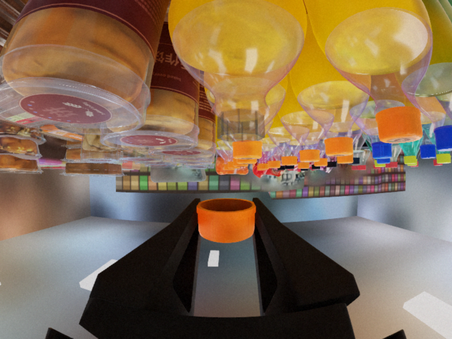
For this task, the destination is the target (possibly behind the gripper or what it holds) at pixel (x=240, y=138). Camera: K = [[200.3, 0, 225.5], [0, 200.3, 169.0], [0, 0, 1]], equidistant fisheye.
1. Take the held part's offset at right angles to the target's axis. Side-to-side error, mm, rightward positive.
-8.0 mm

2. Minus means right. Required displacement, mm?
-8.0 mm

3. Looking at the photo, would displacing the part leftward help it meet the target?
No

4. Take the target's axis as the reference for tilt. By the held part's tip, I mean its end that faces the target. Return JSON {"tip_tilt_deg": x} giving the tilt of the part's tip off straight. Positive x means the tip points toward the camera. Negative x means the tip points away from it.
{"tip_tilt_deg": 6}
